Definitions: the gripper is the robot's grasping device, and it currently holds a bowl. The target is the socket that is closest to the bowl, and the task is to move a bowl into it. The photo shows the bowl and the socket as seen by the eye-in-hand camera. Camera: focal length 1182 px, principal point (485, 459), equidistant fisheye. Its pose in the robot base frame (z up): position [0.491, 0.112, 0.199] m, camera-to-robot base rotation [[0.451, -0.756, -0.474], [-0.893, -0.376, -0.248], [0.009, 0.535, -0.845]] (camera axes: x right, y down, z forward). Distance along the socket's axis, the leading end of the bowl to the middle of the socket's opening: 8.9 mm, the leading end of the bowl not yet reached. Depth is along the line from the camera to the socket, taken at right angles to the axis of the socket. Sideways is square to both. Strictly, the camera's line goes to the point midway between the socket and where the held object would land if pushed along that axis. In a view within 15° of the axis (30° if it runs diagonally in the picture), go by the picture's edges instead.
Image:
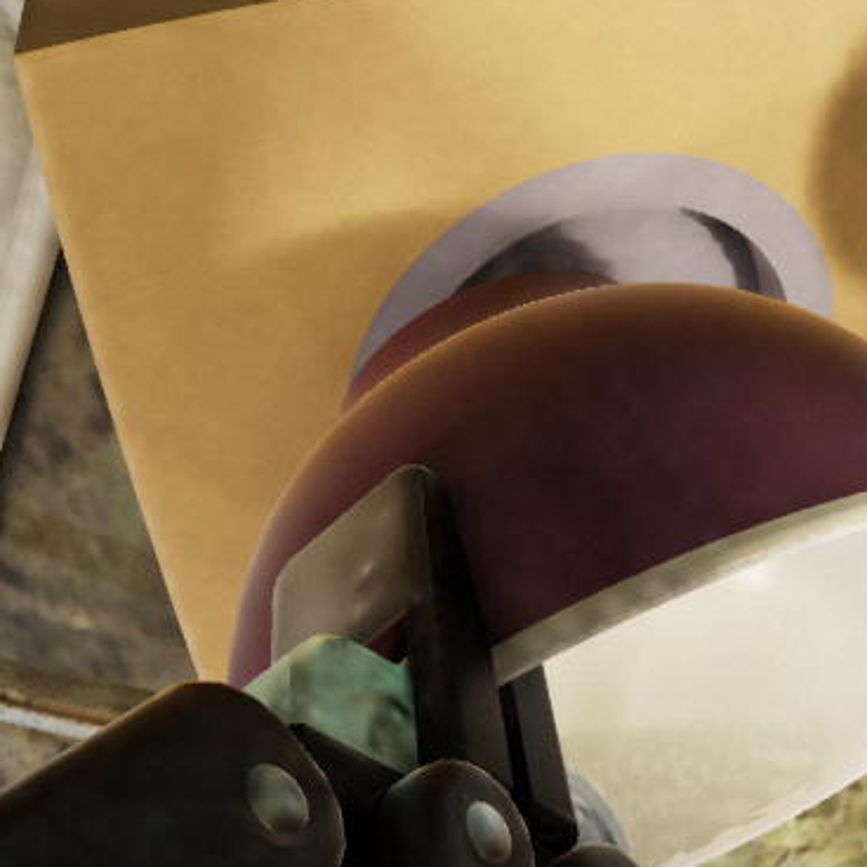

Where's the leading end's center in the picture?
(501, 395)
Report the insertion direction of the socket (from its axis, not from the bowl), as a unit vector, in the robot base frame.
[0.00, 0.30, -0.95]
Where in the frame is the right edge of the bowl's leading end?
(653, 315)
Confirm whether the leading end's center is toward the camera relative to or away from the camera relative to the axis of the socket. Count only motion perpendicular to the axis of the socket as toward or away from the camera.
Toward
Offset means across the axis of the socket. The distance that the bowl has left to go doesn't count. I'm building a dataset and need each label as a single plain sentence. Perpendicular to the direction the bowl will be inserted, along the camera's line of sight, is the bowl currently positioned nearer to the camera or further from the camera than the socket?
It is positioned nearer to the camera.
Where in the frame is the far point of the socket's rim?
(666, 513)
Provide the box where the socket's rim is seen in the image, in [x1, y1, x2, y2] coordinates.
[398, 205, 789, 546]
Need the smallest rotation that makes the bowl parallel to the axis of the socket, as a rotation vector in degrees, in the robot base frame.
[-10, 9, 3]
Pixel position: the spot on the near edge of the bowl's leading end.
(439, 300)
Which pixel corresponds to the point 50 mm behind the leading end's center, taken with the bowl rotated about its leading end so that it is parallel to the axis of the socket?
(621, 638)
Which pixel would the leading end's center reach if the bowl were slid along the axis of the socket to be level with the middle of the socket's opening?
(484, 362)
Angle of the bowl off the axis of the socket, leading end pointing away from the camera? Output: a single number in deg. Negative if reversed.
-14
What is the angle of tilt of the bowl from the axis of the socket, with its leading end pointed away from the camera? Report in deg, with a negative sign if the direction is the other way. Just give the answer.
-14
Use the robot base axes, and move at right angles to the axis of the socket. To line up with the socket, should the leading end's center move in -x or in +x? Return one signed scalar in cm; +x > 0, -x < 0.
0.1
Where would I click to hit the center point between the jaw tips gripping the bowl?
(389, 548)
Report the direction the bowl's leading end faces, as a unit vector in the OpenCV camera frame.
[-0.35, -0.76, 0.54]
